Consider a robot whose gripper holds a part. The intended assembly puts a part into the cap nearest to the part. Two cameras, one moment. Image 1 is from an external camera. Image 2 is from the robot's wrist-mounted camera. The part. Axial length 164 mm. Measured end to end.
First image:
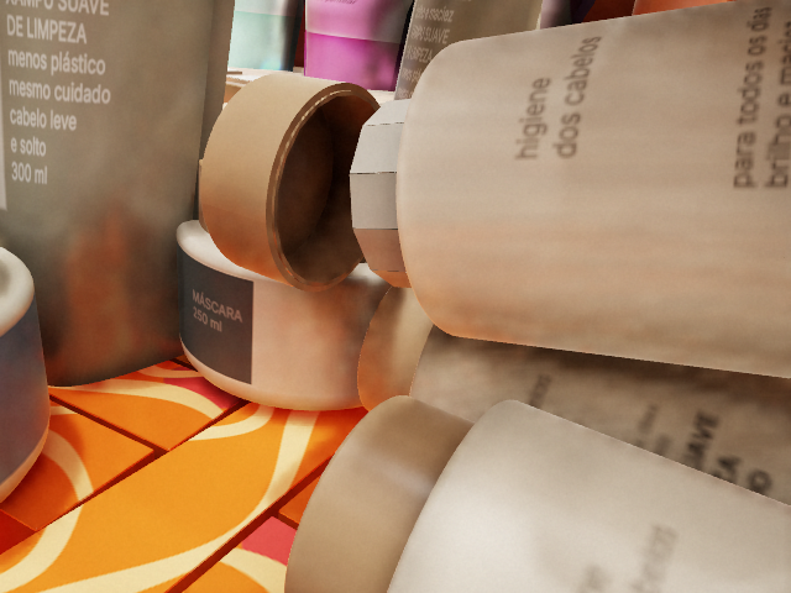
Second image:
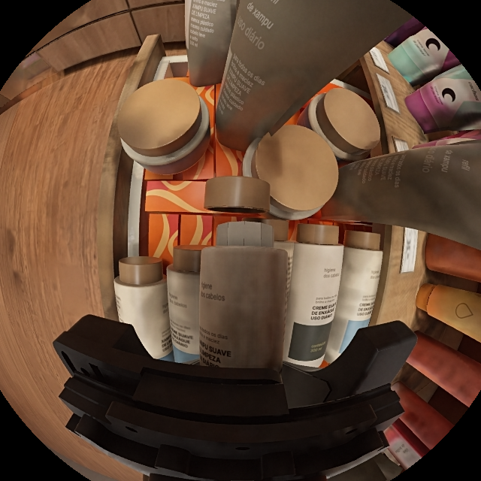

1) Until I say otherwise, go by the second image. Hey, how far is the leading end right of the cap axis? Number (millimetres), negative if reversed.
6
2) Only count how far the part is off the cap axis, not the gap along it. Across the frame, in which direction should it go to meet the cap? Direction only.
left
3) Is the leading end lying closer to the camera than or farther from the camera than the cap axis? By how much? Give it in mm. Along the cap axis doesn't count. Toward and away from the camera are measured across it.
0 mm
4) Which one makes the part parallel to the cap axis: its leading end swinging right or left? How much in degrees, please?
right, 1 deg
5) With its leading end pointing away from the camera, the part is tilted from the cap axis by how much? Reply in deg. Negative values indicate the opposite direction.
13
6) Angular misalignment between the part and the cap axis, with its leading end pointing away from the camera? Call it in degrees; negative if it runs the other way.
13
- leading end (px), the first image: (402, 195)
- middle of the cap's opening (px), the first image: (339, 192)
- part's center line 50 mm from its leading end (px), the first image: (646, 193)
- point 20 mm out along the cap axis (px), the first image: (419, 213)
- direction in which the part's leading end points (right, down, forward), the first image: [-0.85, -0.08, 0.52]
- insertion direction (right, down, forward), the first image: [-0.85, -0.29, 0.44]
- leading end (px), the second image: (245, 228)
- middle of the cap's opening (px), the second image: (236, 210)
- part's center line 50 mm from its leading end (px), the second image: (243, 301)
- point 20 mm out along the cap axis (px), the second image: (235, 239)
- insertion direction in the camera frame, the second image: [0.05, -1.00, -0.06]
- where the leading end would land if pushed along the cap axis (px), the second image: (245, 210)
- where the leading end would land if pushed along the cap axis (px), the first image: (356, 183)
